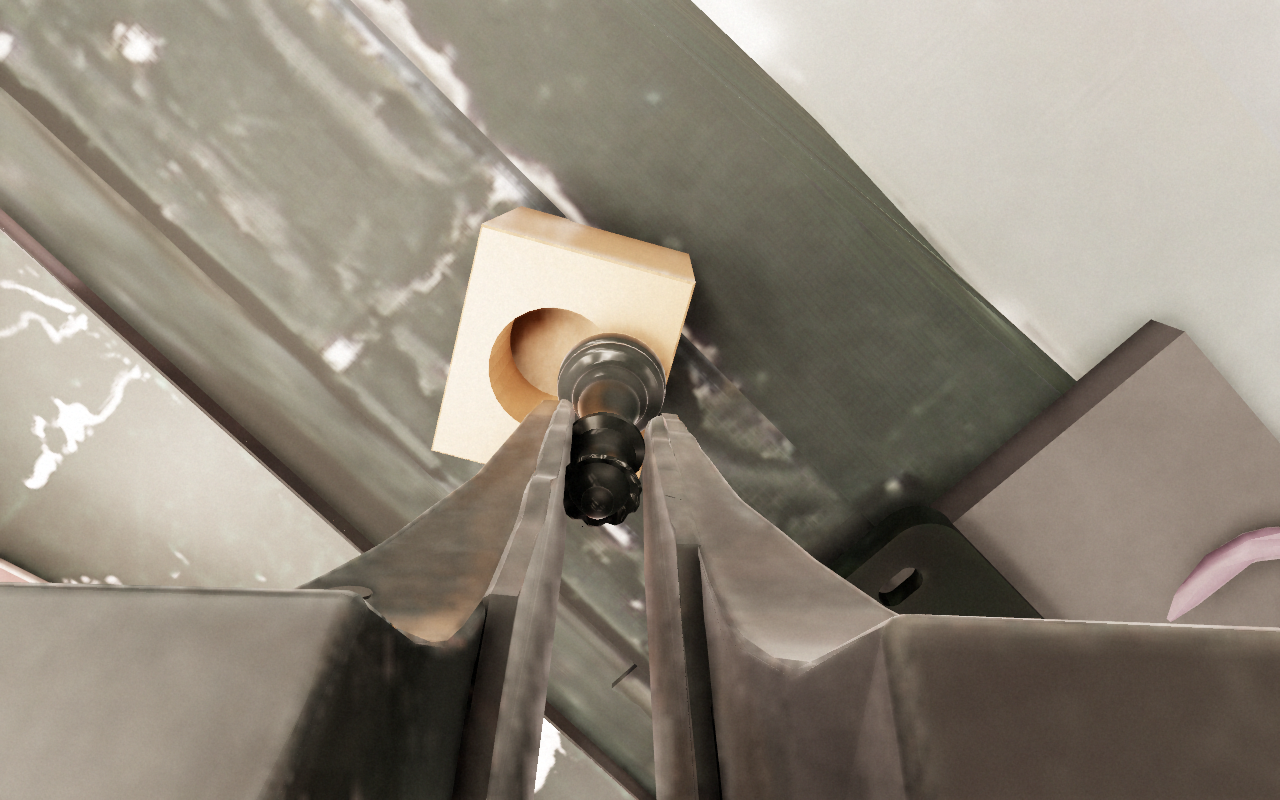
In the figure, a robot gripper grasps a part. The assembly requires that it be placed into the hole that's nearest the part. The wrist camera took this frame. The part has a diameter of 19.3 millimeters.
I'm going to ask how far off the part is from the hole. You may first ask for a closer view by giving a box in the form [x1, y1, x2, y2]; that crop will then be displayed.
[400, 150, 870, 620]
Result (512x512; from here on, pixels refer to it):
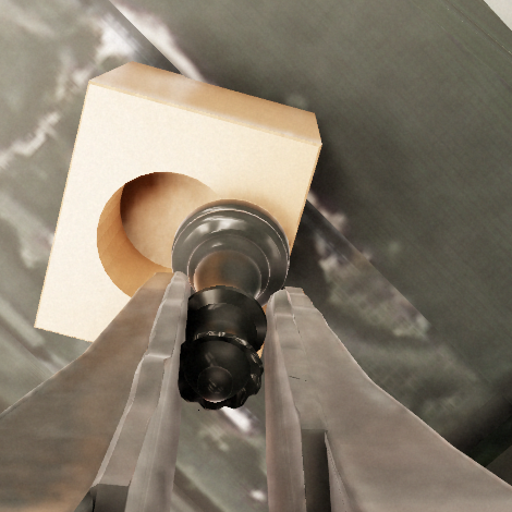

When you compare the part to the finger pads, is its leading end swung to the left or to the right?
Right

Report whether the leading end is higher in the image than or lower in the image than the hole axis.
Lower

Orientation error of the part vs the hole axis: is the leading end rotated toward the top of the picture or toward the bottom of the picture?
Up
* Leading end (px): (231, 251)
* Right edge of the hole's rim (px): (236, 241)
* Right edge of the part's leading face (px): (289, 251)
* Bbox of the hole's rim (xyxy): [96, 171, 236, 308]
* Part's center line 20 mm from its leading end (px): (224, 310)
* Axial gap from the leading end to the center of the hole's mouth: 2.7 mm
